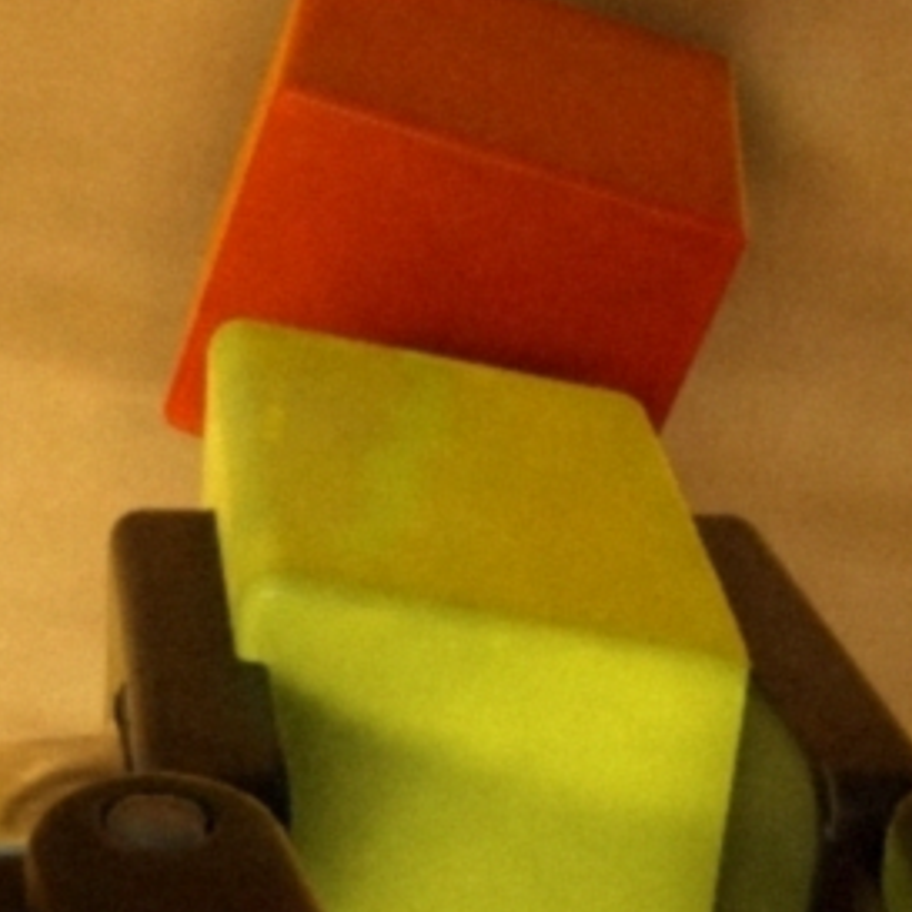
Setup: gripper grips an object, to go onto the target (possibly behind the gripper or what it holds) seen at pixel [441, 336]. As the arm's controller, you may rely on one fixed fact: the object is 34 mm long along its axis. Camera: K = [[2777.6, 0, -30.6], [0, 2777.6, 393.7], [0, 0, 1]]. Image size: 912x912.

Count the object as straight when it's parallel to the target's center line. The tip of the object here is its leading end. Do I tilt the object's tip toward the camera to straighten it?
Yes.
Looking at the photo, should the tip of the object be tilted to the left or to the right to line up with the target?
To the right.
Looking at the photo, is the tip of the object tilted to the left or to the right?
To the left.
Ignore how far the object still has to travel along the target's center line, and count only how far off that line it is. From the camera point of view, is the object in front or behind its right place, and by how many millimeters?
Behind, 8.5 mm
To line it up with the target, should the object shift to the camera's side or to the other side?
the camera's side
